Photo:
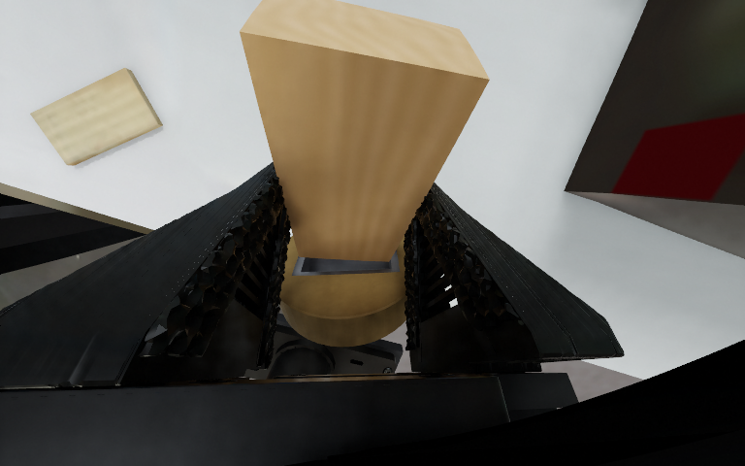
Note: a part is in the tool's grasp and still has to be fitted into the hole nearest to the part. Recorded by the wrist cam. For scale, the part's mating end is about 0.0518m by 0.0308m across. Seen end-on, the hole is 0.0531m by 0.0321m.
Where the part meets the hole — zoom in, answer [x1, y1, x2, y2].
[170, 0, 520, 350]
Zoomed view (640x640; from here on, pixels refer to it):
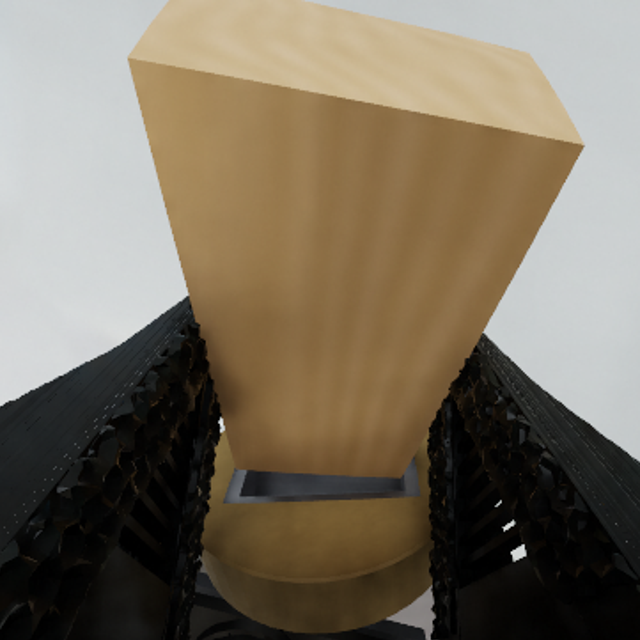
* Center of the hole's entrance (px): [325, 461]
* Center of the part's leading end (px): [323, 433]
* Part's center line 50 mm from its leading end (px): [337, 322]
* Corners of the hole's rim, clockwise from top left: [258, 437], [398, 432], [406, 491], [238, 497]
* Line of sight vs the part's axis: 30 degrees
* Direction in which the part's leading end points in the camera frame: [-0.16, 0.52, 0.84]
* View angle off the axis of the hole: 51 degrees
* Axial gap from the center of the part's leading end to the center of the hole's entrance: 1.23 cm
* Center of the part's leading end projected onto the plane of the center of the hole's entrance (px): [326, 461]
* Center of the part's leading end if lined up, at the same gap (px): [322, 433]
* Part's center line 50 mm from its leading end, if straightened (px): [306, 277]
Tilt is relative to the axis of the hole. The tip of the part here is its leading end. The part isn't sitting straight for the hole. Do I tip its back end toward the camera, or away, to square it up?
Away
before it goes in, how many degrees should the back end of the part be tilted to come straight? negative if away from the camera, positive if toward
-25°
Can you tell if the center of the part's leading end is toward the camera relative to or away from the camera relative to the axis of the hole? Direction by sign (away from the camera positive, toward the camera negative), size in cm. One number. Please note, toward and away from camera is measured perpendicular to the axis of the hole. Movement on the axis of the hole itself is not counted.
0.01
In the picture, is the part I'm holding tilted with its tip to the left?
Yes
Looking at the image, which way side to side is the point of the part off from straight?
Left
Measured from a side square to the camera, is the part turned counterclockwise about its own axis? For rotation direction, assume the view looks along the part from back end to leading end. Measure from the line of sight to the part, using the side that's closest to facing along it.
Yes
